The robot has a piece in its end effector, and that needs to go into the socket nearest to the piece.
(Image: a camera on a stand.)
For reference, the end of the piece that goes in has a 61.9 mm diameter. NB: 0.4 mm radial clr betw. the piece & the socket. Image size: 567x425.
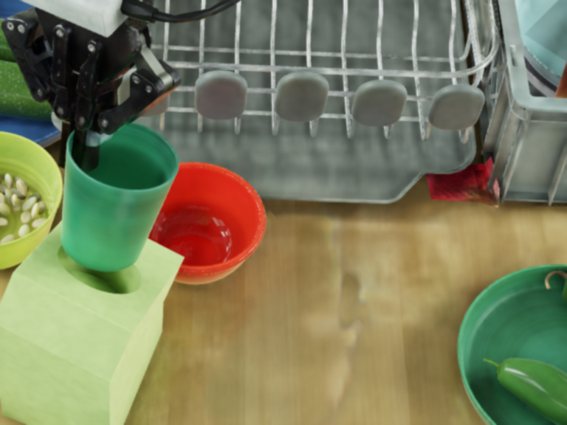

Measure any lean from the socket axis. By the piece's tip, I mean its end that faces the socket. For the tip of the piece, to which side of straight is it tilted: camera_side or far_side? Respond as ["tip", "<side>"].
["tip", "far_side"]
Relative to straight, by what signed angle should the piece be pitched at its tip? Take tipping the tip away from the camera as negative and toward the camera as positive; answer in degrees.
+13.7°
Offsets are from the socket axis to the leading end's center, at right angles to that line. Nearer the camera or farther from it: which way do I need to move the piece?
Nearer the camera.
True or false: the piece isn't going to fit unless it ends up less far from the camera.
True
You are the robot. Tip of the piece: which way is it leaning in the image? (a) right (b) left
a
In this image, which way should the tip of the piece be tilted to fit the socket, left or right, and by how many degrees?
Left, 7.2 degrees
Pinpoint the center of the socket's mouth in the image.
(100, 266)
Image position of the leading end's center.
(100, 245)
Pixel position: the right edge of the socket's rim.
(141, 284)
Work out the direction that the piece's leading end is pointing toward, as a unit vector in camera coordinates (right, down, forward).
[-0.26, 0.75, 0.62]
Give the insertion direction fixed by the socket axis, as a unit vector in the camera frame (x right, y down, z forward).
[-0.41, 0.82, 0.40]
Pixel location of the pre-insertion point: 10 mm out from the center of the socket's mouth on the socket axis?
(105, 255)
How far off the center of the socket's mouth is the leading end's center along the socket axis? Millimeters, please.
13 mm
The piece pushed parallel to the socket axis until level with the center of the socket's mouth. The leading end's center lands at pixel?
(94, 260)
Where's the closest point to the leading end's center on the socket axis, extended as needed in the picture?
(106, 252)
